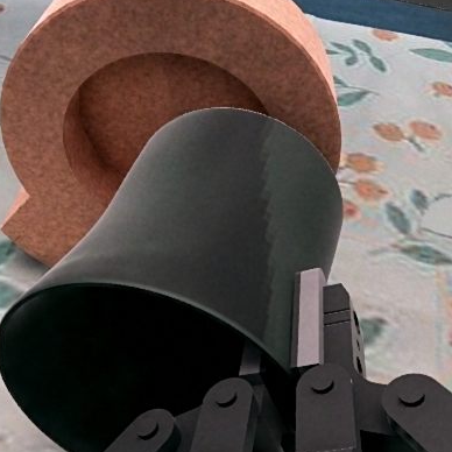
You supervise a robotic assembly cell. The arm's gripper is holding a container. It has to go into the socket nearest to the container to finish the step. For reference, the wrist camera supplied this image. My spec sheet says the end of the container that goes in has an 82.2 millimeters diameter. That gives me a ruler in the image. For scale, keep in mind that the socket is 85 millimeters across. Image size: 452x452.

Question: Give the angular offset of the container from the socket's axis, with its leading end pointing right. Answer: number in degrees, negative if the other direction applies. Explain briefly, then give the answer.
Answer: Leading end at x=237, y=200
50 mm back along its center line: x=199, y=288
If it were straight, that would be at x=230, y=297
The difference has a component of 31.9 px left
At about 3.06 px/mm, that's 31.9 / 3.06 = 10.4 mm
Its back end leans asin(10.4 / 50) = 12° that way, so its leading end points right
So: 12
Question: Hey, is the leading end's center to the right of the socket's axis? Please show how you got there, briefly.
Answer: Leading end at x=237, y=200, socket at x=170, y=151
Gap along the axis ≈ 13.9 mm
Pushed straight in, it lands at x=238, y=179
Its miss has a component of 71.8 px right
Scale that way ≈ 2.49 px/mm
Offset = 71.8 / 2.49 = 28.8 mm
So: yes
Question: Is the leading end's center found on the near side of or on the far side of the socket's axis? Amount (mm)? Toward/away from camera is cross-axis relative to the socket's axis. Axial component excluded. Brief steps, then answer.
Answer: Leading end at x=237, y=200, socket at x=170, y=151
Gap along the axis ≈ 13.9 mm
Pushed straight in, it lands at x=238, y=179
Its miss has a component of 17.2 px to the far side
Scale that way ≈ 2.01 px/mm
Offset = 17.2 / 2.01 = 8.6 mm
So: far side, 8.6 mm
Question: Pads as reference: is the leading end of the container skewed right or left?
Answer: right
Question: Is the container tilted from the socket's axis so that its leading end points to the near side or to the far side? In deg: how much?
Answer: far side, 1°
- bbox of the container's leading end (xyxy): [138, 105, 343, 279]
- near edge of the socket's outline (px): x=179, y=53
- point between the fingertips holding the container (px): x=298, y=314
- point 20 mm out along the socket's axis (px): x=163, y=182
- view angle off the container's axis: 39°
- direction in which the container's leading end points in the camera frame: [0.26, -0.57, 0.78]
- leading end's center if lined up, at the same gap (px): x=165, y=172
